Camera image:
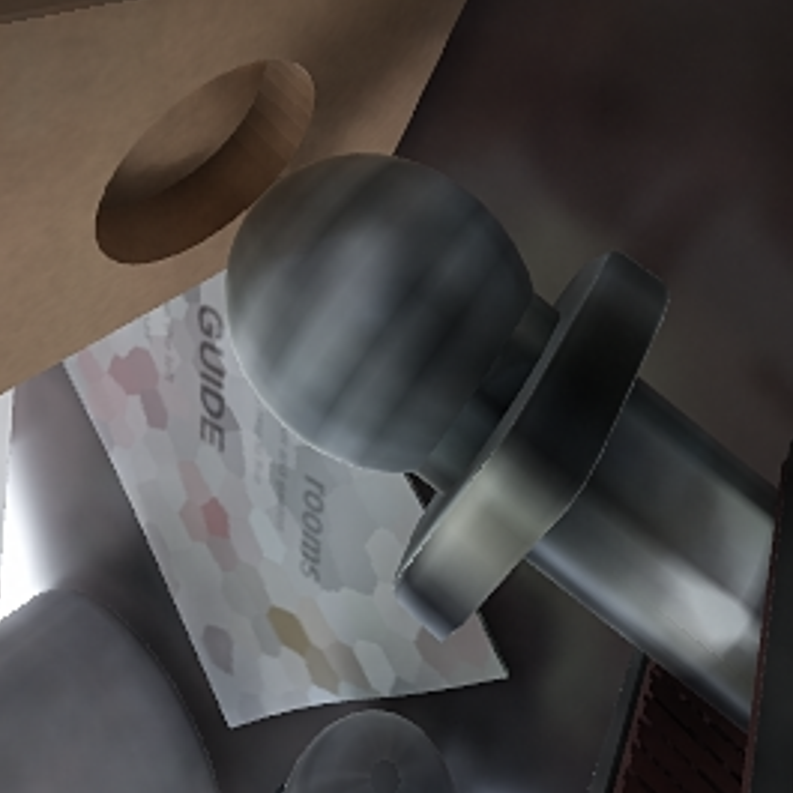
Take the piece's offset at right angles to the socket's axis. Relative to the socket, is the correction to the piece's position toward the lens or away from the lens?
Toward the lens
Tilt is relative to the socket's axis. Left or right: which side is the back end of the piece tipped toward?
Right
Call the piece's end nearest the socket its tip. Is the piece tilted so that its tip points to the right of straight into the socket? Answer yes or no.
no
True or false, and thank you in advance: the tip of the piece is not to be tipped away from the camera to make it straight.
False
